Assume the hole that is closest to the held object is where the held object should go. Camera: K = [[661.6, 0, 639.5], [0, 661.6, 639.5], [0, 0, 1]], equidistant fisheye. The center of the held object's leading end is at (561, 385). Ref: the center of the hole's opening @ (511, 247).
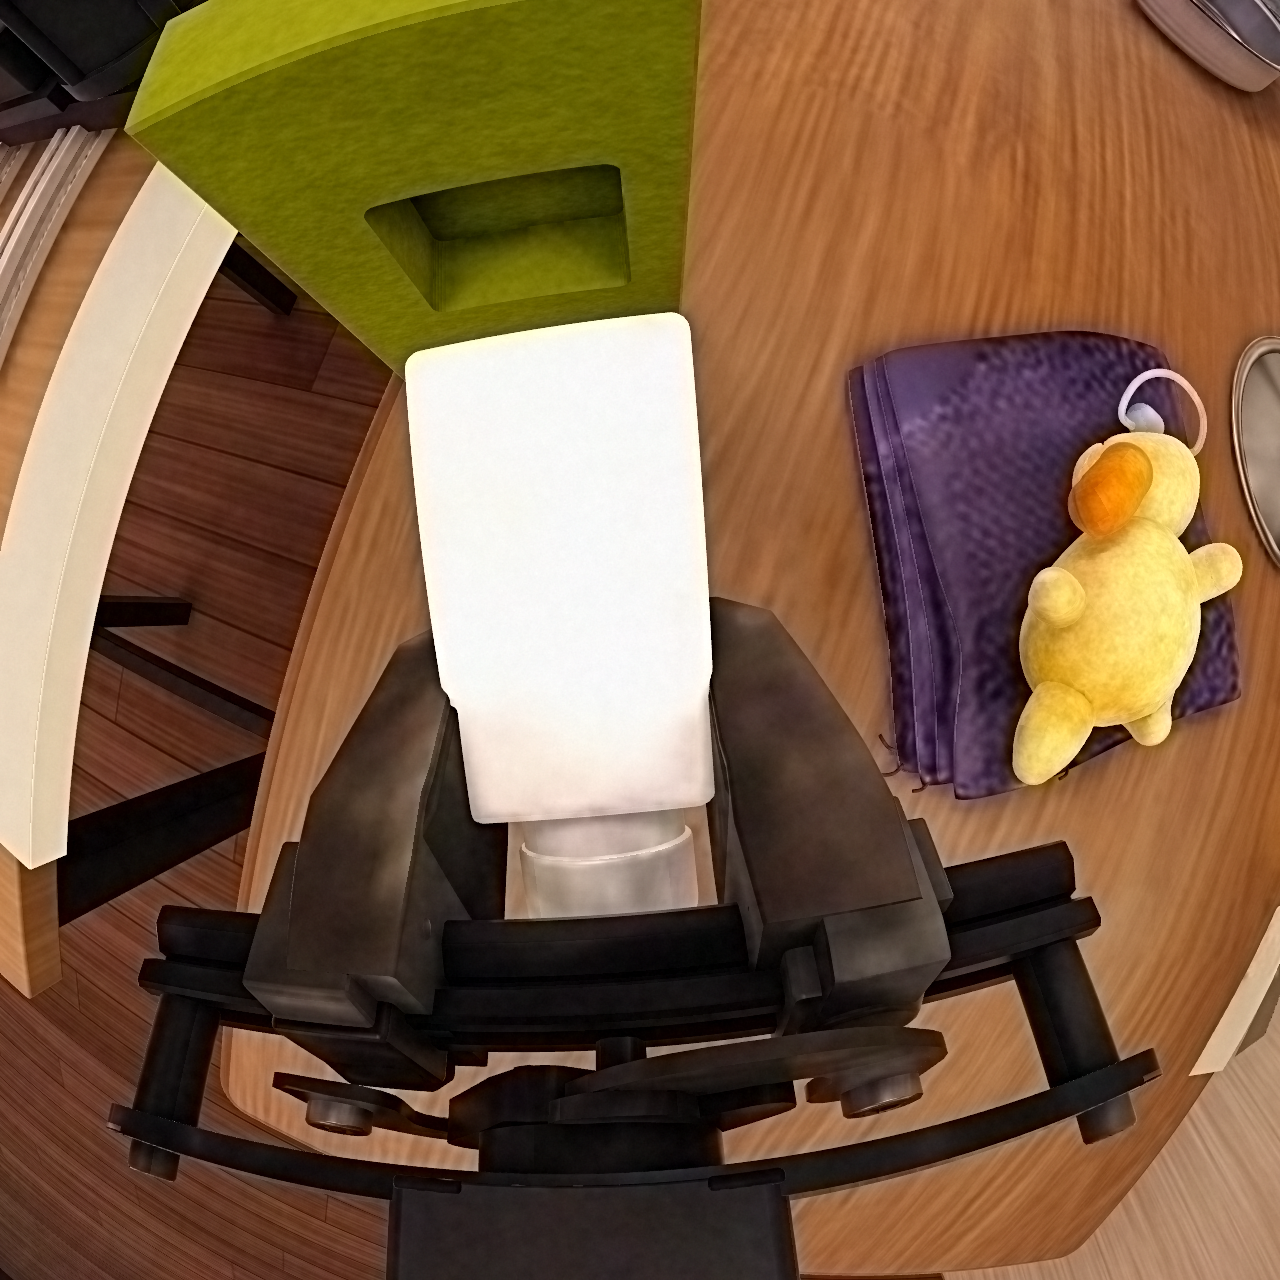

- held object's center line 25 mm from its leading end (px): (576, 560)
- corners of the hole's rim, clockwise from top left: (358, 210), (621, 162), (631, 285), (436, 314)
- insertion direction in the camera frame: [-0.09, -1.00, -0.03]
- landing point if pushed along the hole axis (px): (552, 237)
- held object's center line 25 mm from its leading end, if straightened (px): (576, 563)
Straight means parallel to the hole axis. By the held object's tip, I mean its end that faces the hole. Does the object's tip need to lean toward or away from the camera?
It needs to lean toward the camera.
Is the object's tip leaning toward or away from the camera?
It's leaning away from the camera.
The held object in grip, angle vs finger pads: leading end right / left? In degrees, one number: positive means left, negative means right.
1
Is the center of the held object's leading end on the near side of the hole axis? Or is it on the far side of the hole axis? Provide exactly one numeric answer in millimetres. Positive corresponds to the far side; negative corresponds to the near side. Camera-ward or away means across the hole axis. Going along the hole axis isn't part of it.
-2.1
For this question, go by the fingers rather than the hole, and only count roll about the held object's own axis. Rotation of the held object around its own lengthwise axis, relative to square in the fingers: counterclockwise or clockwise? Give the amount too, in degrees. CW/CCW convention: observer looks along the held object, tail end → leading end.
2 degrees counterclockwise
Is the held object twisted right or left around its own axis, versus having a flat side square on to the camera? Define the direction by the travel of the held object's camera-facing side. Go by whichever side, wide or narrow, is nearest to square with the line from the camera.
left
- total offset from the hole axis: 6.5 mm
